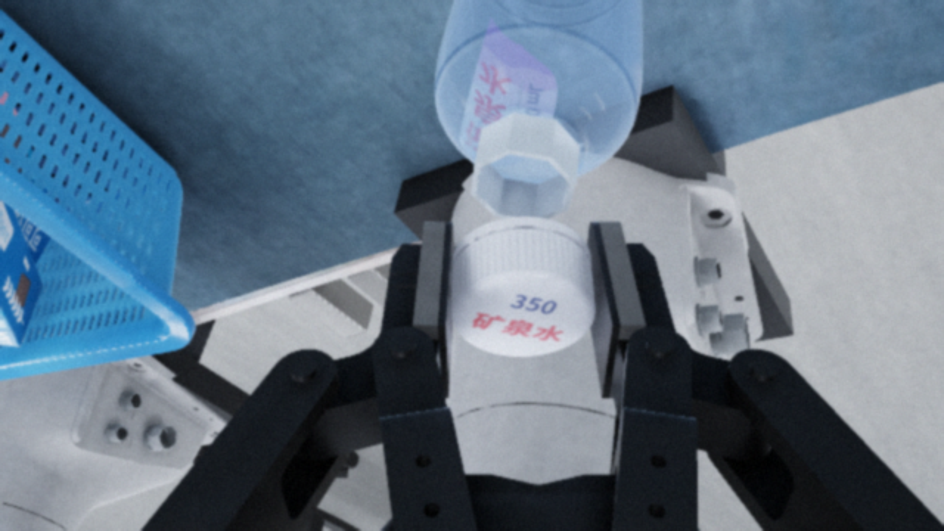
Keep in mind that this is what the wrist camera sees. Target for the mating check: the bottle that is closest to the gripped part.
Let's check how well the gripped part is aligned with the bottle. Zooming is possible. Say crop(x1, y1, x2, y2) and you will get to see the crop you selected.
crop(380, 100, 660, 380)
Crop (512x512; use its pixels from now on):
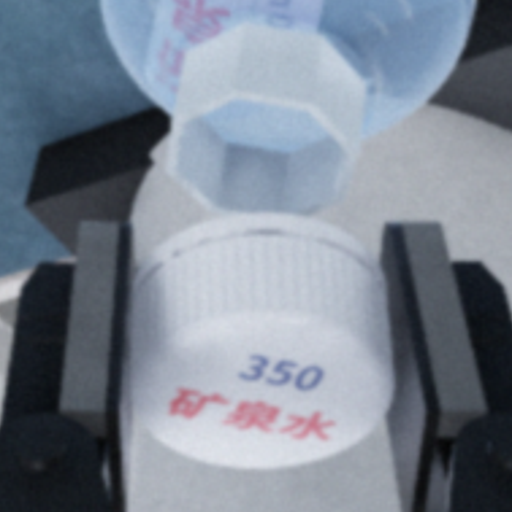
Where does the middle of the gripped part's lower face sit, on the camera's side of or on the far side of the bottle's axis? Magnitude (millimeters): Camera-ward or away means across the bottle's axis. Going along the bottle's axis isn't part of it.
2 mm to the far side
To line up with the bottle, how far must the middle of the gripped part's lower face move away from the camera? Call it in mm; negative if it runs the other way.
-2
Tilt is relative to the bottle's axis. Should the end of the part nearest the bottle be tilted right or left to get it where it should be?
right
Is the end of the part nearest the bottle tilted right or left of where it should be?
left
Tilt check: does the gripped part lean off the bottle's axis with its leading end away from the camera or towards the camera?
Away
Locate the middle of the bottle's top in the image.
(260, 161)
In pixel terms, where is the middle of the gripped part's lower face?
(258, 296)
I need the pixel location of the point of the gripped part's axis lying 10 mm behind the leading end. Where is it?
(260, 357)
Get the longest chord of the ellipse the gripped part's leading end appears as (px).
254
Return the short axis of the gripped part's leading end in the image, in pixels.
159
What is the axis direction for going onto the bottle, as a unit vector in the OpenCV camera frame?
[0.14, -0.80, 0.58]
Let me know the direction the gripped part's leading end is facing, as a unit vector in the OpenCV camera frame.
[0.00, -0.78, 0.63]
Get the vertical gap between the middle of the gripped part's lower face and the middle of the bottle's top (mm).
22
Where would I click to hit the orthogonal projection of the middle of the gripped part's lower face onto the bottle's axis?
(242, 285)
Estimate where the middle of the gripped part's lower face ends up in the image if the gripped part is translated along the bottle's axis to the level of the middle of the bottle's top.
(274, 172)
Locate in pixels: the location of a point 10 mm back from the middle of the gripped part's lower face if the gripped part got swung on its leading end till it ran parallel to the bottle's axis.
(249, 359)
